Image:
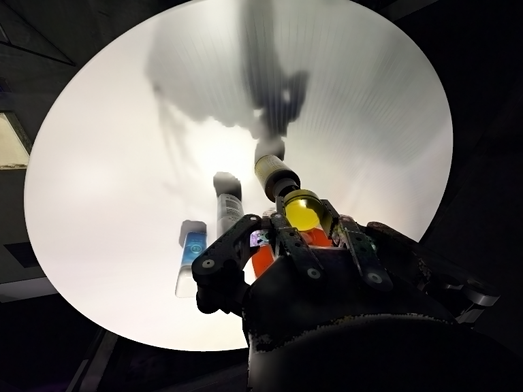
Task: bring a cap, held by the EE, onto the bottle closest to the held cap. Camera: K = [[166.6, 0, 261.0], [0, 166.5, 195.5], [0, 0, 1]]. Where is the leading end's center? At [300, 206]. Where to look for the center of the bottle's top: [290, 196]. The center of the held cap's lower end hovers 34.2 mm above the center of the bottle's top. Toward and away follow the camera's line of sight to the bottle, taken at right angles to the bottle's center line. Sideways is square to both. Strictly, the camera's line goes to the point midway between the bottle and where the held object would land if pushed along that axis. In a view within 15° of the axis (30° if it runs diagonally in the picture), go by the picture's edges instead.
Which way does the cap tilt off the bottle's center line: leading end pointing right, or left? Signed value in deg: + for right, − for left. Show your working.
Leading end at [300, 206]
10 mm back along its center line: [301, 212]
If it were straight, that would be at [304, 212]
The difference has a component of 2.5 px left
At about 1.06 px/mm, that's 2.5 / 1.06 = 2.4 mm
Its back end leans asin(2.4 / 10) = 14° that way, so its leading end points right
=> 14
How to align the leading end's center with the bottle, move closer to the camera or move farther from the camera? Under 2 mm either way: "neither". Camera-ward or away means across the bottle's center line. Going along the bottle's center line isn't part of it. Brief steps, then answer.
Leading end at [300, 206], bottle at [290, 196]
Gap along the axis ≈ 34.2 mm
Pushed straight on, it lands at [288, 191]
Its miss has a component of 5.6 px closer to the camera
Scale that way ≈ 0.68 px/mm
Offset = 5.6 / 0.68 = 8.2 mm
=> Farther
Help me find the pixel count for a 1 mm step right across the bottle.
0.8
